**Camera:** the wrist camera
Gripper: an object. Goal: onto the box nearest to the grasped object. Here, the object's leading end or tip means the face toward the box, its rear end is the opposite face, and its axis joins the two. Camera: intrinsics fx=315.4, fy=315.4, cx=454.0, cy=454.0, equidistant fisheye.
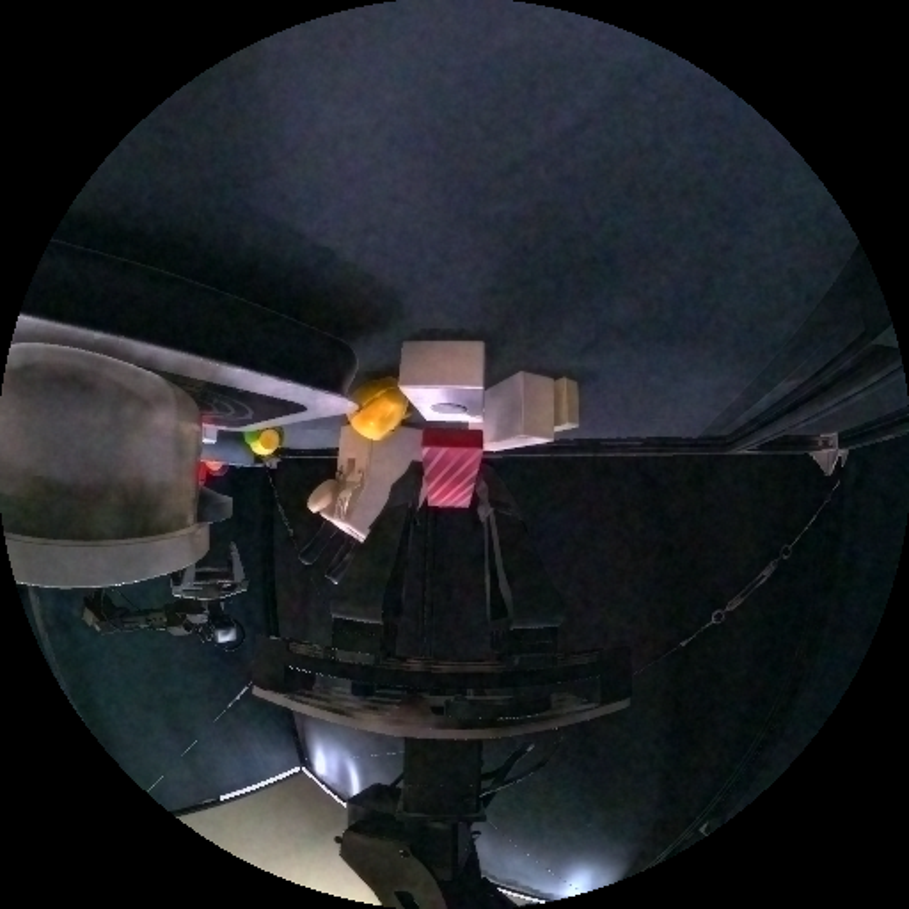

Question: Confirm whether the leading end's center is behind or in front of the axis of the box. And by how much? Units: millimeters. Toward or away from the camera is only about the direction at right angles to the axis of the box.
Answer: Can't tell exactly from this view: somewhere between 11.0 mm in front and 5.0 mm behind. I'd look again from closer, or from another side.

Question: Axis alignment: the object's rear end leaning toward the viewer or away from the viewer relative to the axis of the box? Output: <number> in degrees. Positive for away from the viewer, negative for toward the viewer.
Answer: -22

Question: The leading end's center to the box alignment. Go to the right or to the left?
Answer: Left
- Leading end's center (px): (450, 466)
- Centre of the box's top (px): (449, 410)
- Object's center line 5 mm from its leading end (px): (450, 475)
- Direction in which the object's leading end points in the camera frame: [0.02, -0.89, 0.46]
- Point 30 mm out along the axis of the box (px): (446, 468)
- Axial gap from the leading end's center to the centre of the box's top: 28.9 mm
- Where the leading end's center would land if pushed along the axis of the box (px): (453, 411)
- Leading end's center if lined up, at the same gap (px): (446, 466)
